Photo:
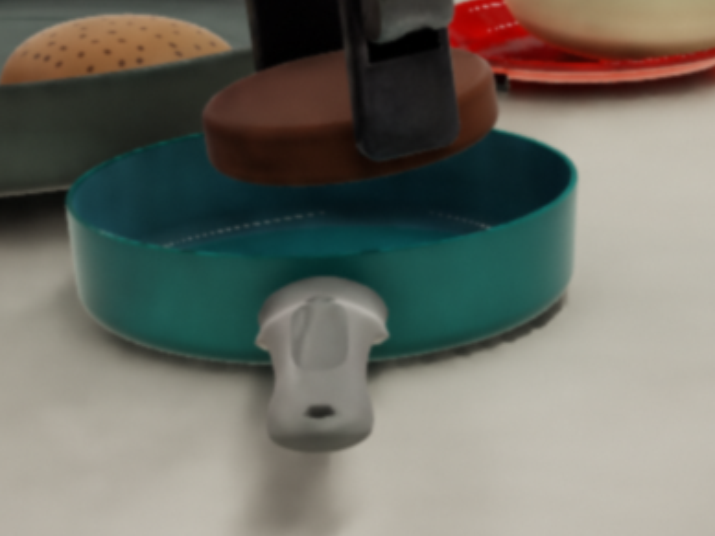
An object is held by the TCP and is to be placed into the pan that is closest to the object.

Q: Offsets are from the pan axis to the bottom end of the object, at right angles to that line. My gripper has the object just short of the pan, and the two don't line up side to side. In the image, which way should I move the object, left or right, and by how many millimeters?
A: Left, 8 mm
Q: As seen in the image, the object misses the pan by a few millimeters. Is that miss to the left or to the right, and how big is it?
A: To the right, 8 mm
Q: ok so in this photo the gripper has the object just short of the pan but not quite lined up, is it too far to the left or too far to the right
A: too far to the right
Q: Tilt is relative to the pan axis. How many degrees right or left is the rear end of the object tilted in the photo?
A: 6° left.
